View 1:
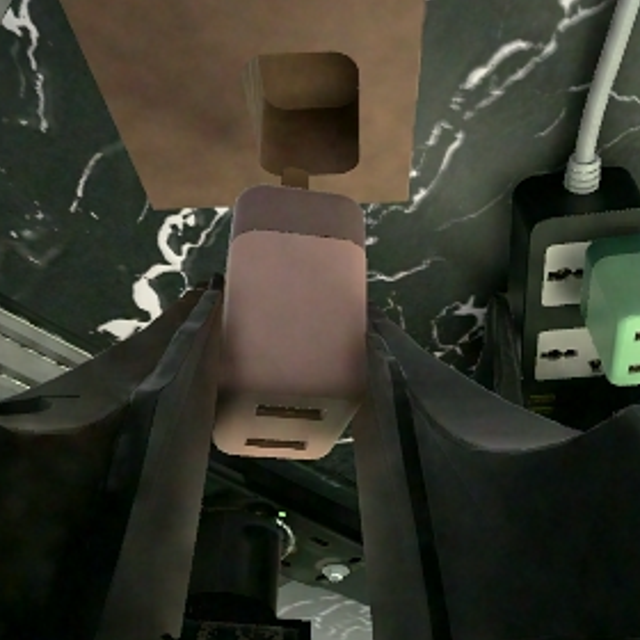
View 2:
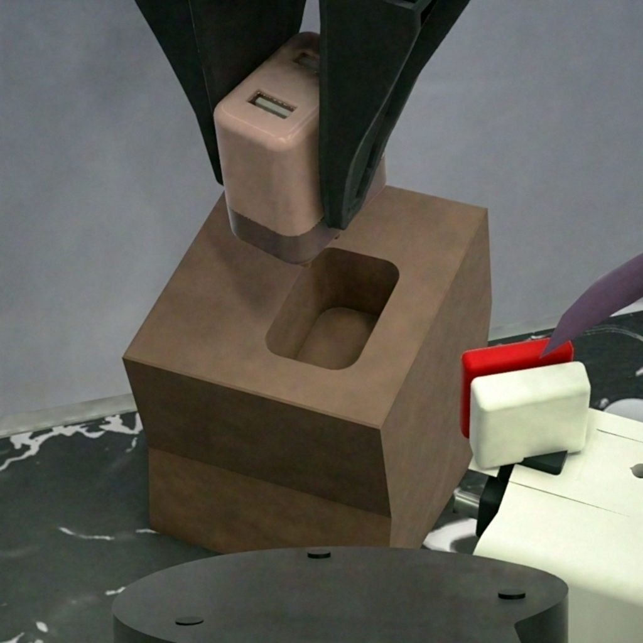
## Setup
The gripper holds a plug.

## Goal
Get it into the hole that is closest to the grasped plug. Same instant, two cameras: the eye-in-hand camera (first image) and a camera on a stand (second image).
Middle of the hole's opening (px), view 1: (304, 120)
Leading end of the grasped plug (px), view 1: (291, 187)
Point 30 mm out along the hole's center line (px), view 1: (302, 212)
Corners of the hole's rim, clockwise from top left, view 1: (237, 55), (358, 50), (359, 173), (262, 177)
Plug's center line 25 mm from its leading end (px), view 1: (288, 273)
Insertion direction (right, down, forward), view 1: [0.01, -0.86, 0.50]
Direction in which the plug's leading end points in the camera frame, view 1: [0.00, -0.86, 0.52]
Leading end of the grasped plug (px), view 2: (316, 250)
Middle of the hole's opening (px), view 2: (332, 306)
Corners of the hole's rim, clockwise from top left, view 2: (316, 242), (406, 264), (350, 375), (257, 350)
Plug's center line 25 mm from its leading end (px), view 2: (307, 185)
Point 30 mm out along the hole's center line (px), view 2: (322, 235)
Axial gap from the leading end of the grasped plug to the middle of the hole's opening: 22.5 mm
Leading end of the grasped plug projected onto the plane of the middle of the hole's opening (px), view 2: (324, 303)
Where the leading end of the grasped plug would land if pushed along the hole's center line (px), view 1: (294, 119)

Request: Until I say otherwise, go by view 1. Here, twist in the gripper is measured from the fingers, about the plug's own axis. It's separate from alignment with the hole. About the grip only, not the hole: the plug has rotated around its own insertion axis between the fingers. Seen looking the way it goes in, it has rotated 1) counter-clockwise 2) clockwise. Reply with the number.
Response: 2

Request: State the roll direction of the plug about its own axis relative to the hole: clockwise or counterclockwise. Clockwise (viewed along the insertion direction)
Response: Clockwise

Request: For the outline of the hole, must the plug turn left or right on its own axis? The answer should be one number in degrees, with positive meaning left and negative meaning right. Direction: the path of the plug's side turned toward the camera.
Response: 15

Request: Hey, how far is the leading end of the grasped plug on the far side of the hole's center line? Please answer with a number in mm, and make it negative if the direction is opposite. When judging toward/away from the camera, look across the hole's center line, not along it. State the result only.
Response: -0.2

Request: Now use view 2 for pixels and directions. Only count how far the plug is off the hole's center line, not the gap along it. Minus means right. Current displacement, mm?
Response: 2.2 mm

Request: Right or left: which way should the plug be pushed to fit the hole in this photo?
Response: It should be pushed to the right.
